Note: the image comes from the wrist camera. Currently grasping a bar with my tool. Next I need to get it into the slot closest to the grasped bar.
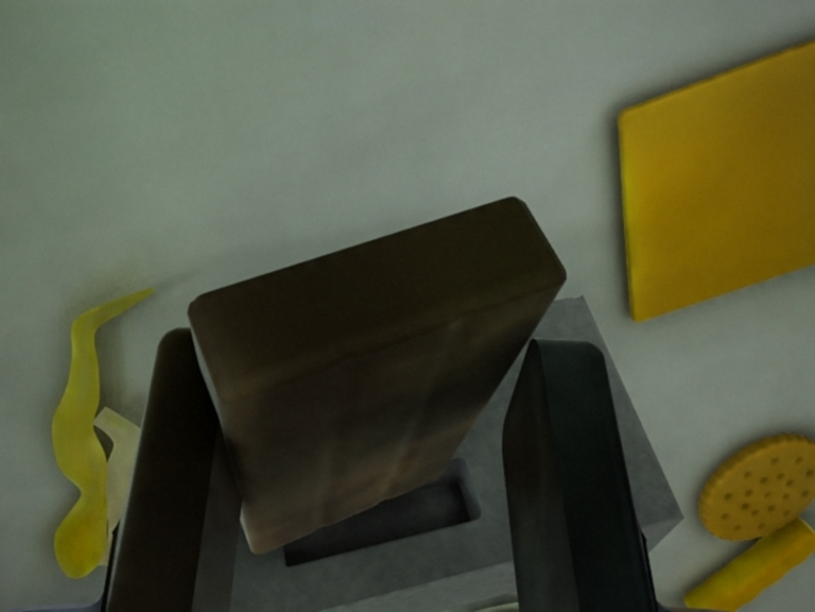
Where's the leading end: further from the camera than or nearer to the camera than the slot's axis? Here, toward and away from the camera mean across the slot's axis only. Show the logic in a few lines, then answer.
Leading end at [340, 488], slot at [377, 510]
Gap along the axis ≈ 7.1 mm
Pushed straight in, it lands at [342, 502]
Its miss has a component of 10.8 px further from the camera
Scale that way ≈ 5.82 px/mm
Offset = 10.8 / 5.82 = 1.9 mm
So: further
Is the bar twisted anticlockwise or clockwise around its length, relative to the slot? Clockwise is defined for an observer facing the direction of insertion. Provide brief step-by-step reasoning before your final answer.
Across its leading end, its midline runs from [243, 528] to [430, 450]
Matched to the slot, that would run from [238, 509] to [436, 467]
So it's rolled about 11° anticlockwise
So: anticlockwise
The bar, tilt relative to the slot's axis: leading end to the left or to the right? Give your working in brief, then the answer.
Leading end at [340, 488]
50 mm back along its center line: [368, 365]
If it were straight, that would be at [318, 325]
The difference has a component of 46.6 px to the right
At about 9.49 px/mm, that's 46.6 / 9.49 = 4.9 mm
Its back end leans asin(4.9 / 50) = 6° that way, so its leading end points to the left
So: left
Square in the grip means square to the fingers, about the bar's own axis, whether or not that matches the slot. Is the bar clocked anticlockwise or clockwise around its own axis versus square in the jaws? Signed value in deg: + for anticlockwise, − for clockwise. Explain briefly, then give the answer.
Across its leading end, its midline runs from [243, 528] to [430, 450]
Square in the fingers, that would run from [237, 485] to [439, 491]
So it's rolled about 24° anticlockwise
So: 24
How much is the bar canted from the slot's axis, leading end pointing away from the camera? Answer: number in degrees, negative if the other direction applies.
6
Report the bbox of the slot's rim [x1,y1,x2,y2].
[271, 456, 483, 568]
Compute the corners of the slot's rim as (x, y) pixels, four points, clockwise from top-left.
[271, 502], [463, 456], [483, 518], [282, 568]
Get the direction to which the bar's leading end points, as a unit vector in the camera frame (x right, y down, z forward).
[-0.13, 0.46, 0.88]
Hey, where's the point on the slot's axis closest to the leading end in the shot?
[376, 495]
